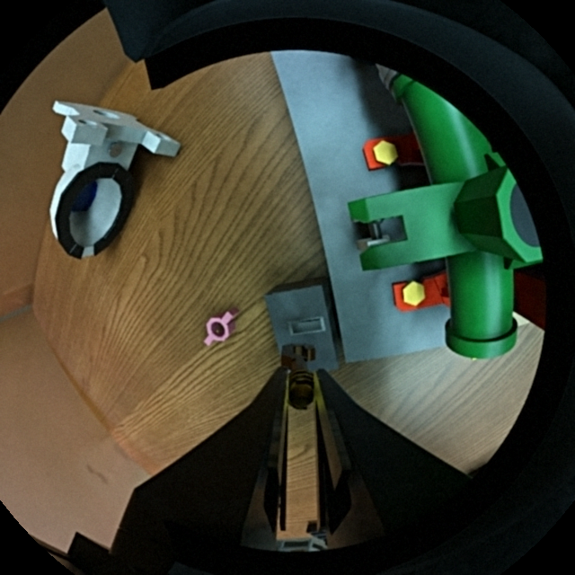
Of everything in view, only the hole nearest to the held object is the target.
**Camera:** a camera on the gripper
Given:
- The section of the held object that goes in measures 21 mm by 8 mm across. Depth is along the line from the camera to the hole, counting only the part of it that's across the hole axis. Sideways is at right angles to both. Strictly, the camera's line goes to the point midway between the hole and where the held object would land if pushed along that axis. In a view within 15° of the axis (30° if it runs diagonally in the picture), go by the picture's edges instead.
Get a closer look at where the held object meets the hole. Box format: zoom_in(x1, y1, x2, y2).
zoom_in(210, 240, 380, 410)
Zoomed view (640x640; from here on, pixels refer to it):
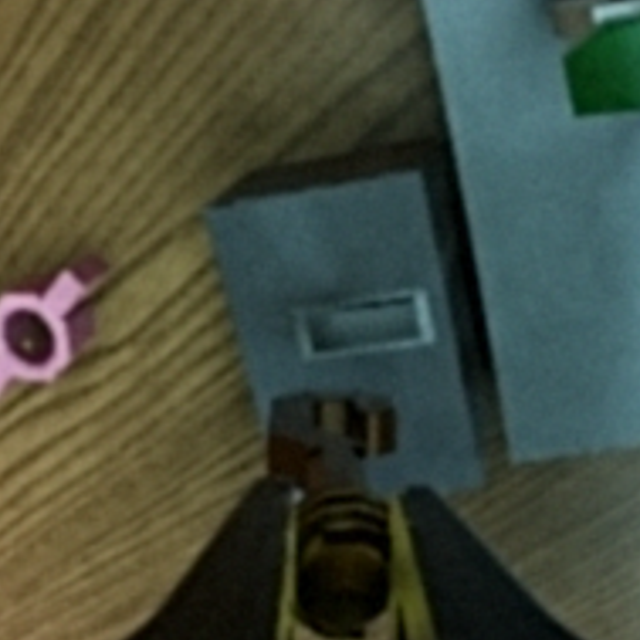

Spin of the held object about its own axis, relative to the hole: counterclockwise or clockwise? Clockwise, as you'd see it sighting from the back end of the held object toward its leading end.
clockwise

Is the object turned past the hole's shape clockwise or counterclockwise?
clockwise

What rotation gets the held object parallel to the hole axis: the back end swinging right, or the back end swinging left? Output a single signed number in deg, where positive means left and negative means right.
7.0

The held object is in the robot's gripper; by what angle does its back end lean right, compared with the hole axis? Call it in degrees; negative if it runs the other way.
7.0

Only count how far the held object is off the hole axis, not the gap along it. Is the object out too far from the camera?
Yes

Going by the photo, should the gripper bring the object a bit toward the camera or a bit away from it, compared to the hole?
A bit toward the camera, 10 mm.

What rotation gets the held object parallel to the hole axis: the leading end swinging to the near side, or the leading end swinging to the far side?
near side
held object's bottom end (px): (332, 411)
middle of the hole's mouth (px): (362, 325)
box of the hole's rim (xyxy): [302, 295, 423, 354]
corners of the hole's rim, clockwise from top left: (302, 311), (414, 295), (423, 338), (313, 354)
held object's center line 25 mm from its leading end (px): (335, 456)
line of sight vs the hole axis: 24.1 degrees
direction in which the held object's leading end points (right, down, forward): [0.03, -0.03, 1.00]
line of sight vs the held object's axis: 15.9 degrees
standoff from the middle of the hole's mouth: 18 mm
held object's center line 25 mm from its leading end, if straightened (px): (300, 484)
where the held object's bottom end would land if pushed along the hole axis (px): (350, 370)
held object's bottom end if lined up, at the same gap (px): (345, 363)
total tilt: 17.1 degrees
